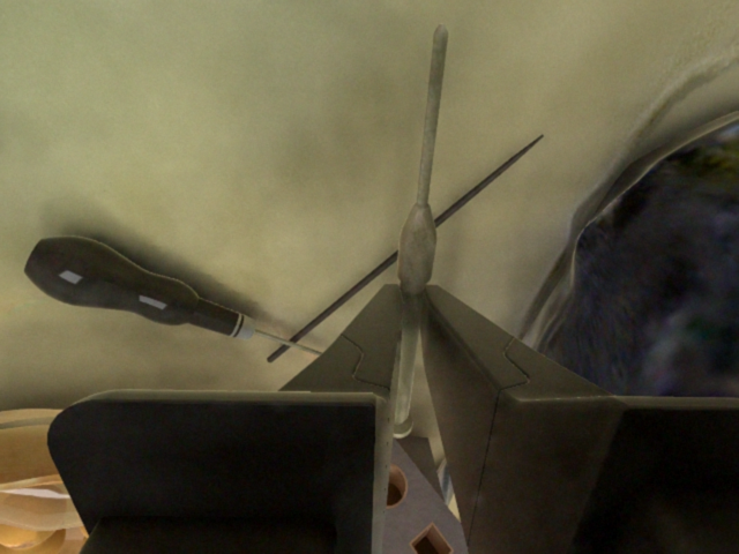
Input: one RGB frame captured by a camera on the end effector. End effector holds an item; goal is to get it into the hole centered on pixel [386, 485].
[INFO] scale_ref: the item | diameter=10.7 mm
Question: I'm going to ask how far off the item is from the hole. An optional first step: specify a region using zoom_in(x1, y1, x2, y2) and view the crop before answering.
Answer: zoom_in(310, 350, 500, 540)
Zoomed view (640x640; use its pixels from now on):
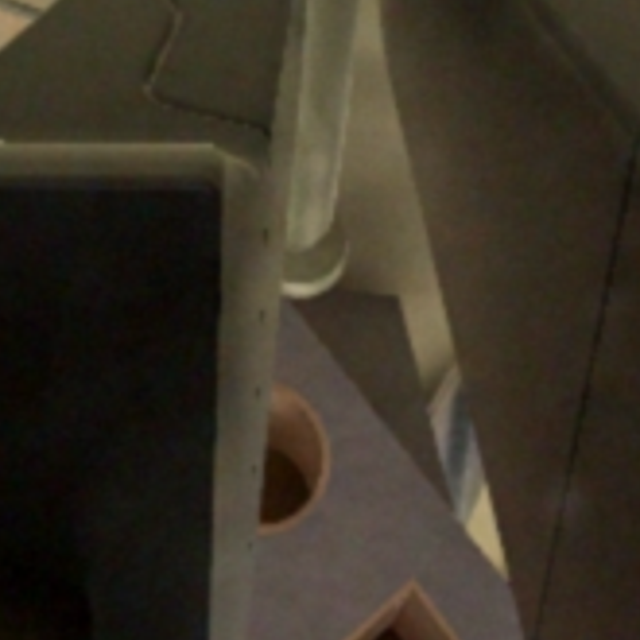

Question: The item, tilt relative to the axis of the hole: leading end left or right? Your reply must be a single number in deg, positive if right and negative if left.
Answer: 0

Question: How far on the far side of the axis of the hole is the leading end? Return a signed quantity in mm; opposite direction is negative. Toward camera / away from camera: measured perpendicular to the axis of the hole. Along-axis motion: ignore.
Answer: 12.7

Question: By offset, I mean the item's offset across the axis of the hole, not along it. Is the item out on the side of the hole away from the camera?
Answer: Yes

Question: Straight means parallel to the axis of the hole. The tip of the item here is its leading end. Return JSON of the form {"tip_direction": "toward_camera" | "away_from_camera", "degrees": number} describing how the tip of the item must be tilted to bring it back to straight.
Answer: {"tip_direction": "away_from_camera", "degrees": 10}

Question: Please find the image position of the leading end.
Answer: [294, 257]

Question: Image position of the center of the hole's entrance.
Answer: [260, 455]

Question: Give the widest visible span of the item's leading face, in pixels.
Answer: 99 px

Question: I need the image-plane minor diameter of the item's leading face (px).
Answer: 89 px

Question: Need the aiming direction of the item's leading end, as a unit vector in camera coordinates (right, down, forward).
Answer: [-0.01, 0.76, 0.65]

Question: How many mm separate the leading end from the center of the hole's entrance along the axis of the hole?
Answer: Can't tell exactly when looking along the axis: roughly 18 to 37 mm. A side view would settle it.

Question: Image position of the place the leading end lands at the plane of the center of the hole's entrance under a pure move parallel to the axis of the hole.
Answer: [284, 342]
